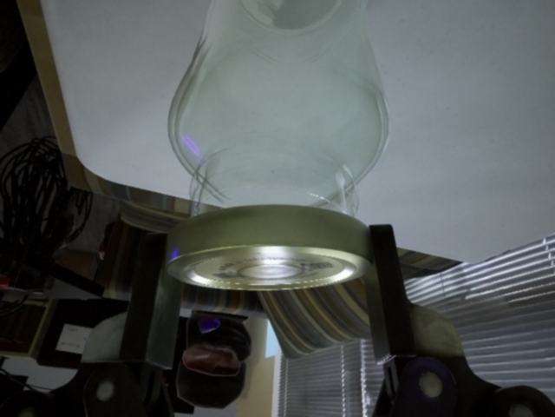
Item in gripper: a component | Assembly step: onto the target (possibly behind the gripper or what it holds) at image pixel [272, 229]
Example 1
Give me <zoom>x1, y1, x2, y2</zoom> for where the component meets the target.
<zoom>70, 60, 380, 370</zoom>
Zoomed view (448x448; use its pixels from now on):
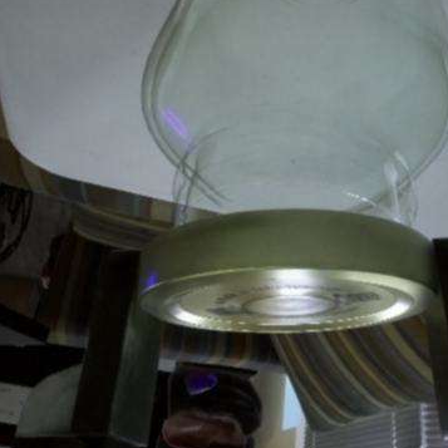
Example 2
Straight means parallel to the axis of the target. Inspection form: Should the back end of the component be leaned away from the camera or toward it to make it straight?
The back end should be leaned 7° toward the camera.
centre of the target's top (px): x=291, y=244
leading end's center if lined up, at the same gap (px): x=290, y=268
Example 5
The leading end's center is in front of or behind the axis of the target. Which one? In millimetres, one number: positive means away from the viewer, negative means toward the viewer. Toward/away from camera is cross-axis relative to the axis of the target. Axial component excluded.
-3
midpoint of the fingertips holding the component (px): x=288, y=238
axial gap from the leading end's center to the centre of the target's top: 6 mm
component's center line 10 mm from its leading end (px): x=289, y=306
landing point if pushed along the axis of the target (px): x=290, y=239
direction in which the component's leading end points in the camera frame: [-0.02, -0.92, 0.38]
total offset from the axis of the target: 3 mm
